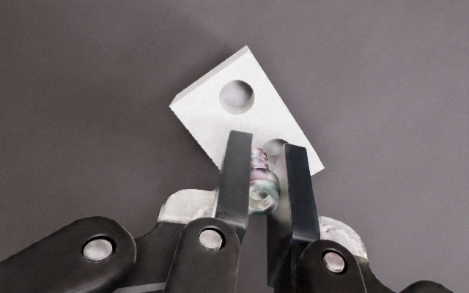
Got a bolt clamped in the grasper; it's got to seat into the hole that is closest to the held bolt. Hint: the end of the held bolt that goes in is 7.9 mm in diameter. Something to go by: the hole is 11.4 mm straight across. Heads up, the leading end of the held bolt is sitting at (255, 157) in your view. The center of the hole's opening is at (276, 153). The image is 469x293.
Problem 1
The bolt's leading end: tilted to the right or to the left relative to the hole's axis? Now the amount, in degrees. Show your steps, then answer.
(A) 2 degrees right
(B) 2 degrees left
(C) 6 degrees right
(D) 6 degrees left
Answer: Leading end at (255, 157)
20 mm back along its center line: (258, 192)
If it were straight, that would be at (259, 188)
The difference has a component of 2.0 px to the left
At about 3.48 px/mm, that's 2.0 / 3.48 = 0.6 mm
Its tail end leans asin(0.6 / 20) = 2° that way, so its leading end points to the right
=> A
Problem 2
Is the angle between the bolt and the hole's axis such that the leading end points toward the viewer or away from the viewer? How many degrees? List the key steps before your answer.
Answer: Leading end at (255, 157)
20 mm back along its center line: (258, 192)
If it were straight, that would be at (259, 188)
The difference has a component of 4.7 px away from the viewer
At about 2.99 px/mm, that's 4.7 / 2.99 = 1.6 mm
Its tail end leans asin(1.6 / 20) = 5° that way, so its leading end points toward the viewer
=> Toward, 5 degrees
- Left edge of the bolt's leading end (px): (244, 159)
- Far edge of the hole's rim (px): (279, 168)
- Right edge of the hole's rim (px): (292, 150)
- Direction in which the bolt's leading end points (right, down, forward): [0.01, -0.48, 0.88]
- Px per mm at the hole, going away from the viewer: 2.6
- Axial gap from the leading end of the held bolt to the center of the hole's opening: 1.0 mm
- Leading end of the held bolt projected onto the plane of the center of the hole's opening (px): (255, 156)
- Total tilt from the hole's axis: 5 degrees
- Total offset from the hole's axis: 7.3 mm
